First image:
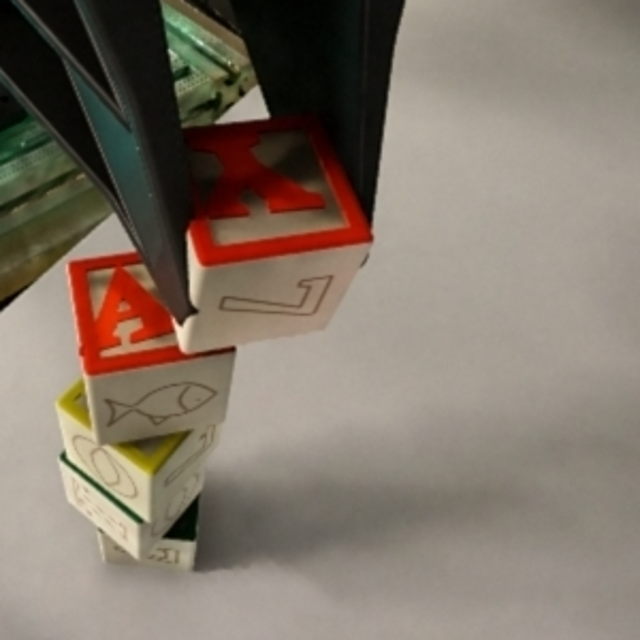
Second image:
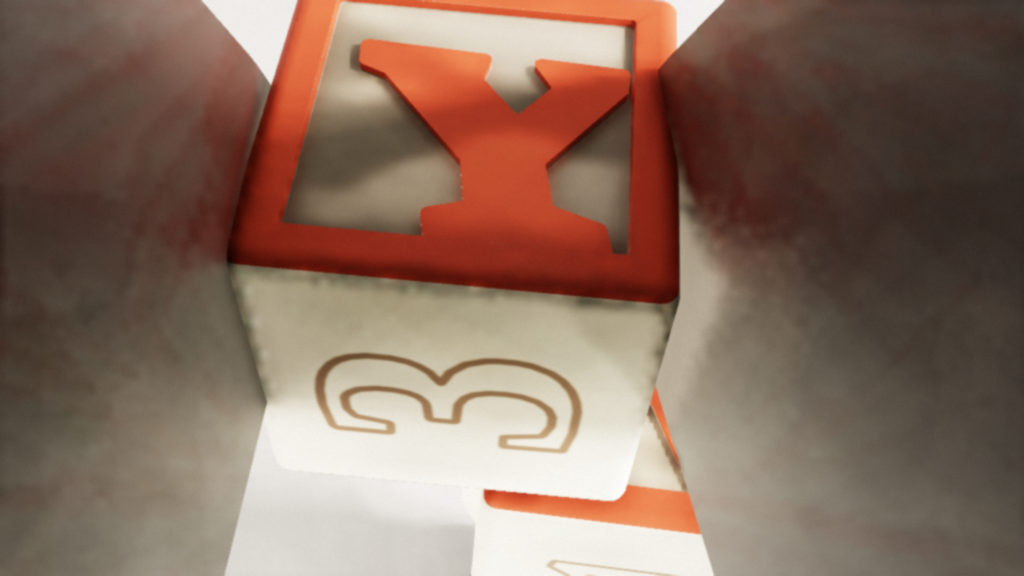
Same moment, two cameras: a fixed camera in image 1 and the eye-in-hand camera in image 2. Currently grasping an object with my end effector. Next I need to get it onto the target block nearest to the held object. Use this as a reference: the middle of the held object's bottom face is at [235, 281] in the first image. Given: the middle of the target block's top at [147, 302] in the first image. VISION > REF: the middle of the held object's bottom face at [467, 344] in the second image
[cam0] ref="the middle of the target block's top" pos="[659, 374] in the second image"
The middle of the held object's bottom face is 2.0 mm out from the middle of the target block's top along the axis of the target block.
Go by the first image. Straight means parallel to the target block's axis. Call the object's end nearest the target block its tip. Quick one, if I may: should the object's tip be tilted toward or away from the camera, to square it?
Toward

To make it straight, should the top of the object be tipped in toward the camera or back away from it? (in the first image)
It should be tipped 6.1 degrees back away from the camera.

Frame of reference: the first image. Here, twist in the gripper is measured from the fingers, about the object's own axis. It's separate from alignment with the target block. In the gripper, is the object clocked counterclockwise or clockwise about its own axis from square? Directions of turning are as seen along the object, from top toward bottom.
clockwise

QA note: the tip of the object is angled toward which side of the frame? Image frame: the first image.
Left

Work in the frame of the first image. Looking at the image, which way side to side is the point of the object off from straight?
Left

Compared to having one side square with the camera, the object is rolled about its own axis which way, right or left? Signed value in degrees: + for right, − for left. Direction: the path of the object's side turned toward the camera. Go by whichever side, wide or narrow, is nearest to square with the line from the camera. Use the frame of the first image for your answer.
28.7

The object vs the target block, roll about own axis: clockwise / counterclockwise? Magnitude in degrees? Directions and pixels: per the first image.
1.7° counterclockwise

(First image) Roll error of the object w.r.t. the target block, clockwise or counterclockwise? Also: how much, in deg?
1.7° counterclockwise

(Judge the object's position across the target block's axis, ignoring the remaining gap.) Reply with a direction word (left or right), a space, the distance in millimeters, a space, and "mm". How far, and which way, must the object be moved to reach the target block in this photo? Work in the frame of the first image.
left 17.6 mm

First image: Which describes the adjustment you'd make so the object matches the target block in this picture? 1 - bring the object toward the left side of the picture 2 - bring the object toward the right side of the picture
1

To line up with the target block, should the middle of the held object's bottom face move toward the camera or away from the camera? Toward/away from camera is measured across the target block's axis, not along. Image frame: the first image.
toward
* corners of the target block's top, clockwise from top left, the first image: [64, 257], [203, 238], [239, 351], [82, 376]
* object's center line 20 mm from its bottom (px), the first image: [252, 219]
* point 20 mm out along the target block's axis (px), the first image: [146, 233]
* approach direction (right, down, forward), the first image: [-0.03, 0.60, 0.80]
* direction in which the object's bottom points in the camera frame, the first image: [-0.08, 0.51, 0.86]
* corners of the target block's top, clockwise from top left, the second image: [519, 220], [815, 260], [821, 552], [479, 506]
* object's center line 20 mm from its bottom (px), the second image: [470, 206]
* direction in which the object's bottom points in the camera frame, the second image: [-0.04, 0.59, 0.81]
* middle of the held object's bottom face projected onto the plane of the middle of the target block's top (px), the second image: [466, 354]
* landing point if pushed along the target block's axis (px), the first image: [234, 287]

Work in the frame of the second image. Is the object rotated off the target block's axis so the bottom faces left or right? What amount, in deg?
2.5° right

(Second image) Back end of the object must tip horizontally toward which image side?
Right
